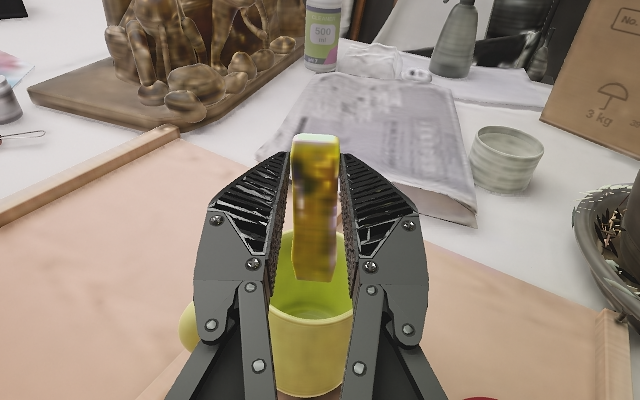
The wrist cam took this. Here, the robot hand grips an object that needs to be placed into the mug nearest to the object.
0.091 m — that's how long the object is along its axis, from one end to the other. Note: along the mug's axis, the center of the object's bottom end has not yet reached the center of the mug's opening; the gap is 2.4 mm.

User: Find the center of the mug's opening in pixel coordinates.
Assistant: (313, 268)
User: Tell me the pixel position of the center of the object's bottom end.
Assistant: (314, 277)
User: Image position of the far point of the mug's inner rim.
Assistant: (316, 229)
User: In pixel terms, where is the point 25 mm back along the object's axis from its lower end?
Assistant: (314, 246)
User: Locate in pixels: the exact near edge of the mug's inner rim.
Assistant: (308, 319)
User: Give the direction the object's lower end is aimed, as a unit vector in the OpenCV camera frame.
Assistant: [-0.01, 0.82, 0.57]
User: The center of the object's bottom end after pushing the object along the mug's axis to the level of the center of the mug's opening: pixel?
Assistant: (313, 279)
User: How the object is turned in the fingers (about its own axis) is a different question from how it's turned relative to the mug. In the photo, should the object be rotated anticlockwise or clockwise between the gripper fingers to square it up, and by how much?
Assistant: It should be rotated 6° anticlockwise between the fingers.
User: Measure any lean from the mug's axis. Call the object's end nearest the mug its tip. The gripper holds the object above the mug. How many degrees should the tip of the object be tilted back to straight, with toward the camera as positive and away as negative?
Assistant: -4°
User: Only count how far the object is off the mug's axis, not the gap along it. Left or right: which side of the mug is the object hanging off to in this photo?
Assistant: right
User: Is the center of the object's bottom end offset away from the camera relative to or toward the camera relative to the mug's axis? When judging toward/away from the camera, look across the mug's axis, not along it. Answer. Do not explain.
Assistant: toward
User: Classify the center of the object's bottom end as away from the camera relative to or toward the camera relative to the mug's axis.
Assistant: toward
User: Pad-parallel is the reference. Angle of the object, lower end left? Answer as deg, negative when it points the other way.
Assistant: -1
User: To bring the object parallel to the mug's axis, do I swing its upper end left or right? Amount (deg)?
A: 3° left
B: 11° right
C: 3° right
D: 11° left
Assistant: C
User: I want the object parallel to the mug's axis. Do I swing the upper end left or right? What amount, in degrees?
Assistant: 3° right
